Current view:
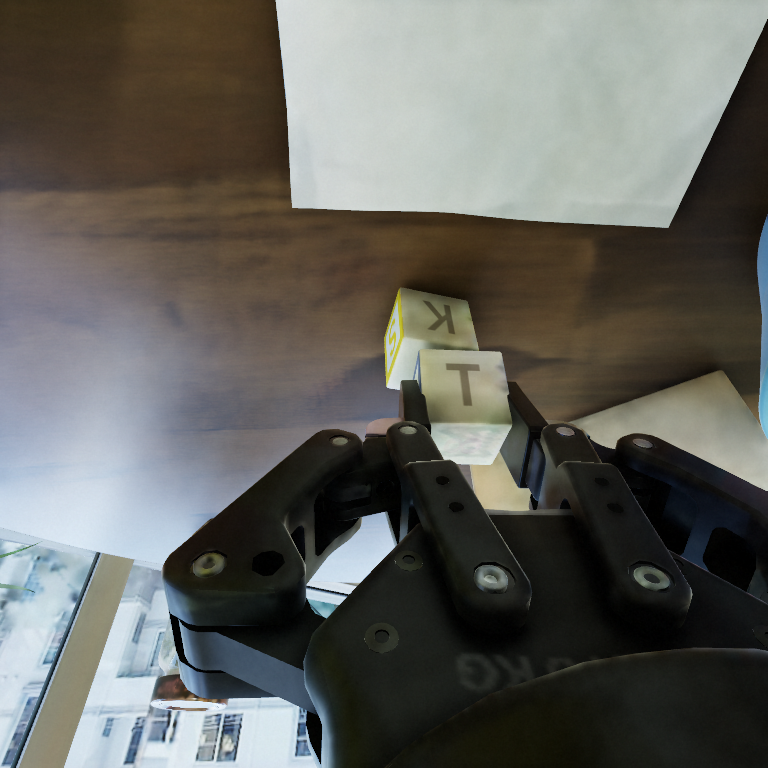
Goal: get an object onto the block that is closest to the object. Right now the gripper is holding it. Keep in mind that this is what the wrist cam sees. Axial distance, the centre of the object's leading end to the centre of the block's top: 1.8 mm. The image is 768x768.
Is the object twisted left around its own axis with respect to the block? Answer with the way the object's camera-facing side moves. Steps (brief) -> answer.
Across its leading end, its midline runs from (413, 372) to (491, 375)
Matched to the block, that would run from (414, 369) to (489, 379)
So it's rolled about 9° left
=> yes
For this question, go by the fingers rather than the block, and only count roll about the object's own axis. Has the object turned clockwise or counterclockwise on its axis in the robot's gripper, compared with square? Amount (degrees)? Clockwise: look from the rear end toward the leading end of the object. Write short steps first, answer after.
Across its leading end, its midline runs from (413, 372) to (491, 375)
Square in the fingers, that would run from (413, 373) to (491, 375)
So it's rolled about 1° clockwise
=> clockwise, 1°
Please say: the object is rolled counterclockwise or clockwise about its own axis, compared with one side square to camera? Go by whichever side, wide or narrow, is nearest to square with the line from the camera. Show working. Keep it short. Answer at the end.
Across its leading end, its midline runs from (413, 372) to (491, 375)
Square to the camera, that would run from (413, 378) to (492, 369)
So it's rolled about 15° clockwise
=> clockwise
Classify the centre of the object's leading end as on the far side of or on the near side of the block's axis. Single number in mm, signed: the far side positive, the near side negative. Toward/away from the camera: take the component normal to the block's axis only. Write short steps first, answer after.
Leading end at (452, 374), block at (430, 370)
Gap along the axis ≈ 1.8 mm
Pushed straight on, it lands at (452, 370)
Its miss has a component of 2.9 px to the far side
Scale that way ≈ 1.78 px/mm
Offset = 2.9 / 1.78 = 1.6 mm
=> 1.6
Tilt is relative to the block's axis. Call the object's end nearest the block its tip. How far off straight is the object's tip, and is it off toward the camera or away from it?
6°, toward the camera
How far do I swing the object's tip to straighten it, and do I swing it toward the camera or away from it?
6°, away from the camera
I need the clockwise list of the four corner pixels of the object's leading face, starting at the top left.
(418, 347), (502, 350), (481, 397), (408, 395)
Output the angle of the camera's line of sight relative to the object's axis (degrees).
54°
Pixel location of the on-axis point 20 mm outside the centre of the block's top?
(435, 411)
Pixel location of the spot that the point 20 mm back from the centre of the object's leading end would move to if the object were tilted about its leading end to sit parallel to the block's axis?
(458, 415)
